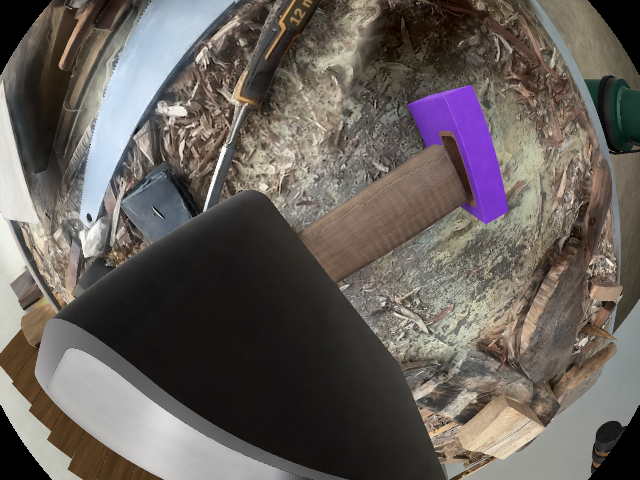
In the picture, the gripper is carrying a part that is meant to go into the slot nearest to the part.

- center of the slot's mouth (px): [458, 169]
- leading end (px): [452, 171]
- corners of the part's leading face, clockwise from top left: [434, 142], [445, 144], [469, 200], [458, 195]
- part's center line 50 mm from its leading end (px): [398, 207]
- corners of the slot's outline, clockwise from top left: [440, 135], [453, 136], [475, 204], [461, 196]
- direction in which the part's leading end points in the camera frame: [0.82, -0.53, -0.22]
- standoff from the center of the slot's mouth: 4 mm
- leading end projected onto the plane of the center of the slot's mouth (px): [457, 169]
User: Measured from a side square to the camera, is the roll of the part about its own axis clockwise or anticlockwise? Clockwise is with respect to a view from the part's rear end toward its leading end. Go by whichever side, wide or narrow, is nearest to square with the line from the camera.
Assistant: clockwise
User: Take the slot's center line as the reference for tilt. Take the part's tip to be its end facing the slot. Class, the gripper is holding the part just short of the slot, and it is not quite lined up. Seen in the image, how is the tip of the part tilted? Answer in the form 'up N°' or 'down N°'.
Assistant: up 6.2°
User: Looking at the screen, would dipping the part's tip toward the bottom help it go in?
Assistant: Yes
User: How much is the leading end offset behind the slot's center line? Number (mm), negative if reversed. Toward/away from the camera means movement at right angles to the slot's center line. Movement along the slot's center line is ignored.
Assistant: 2
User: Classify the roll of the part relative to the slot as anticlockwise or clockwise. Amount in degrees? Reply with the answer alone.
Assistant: clockwise, 0.9°
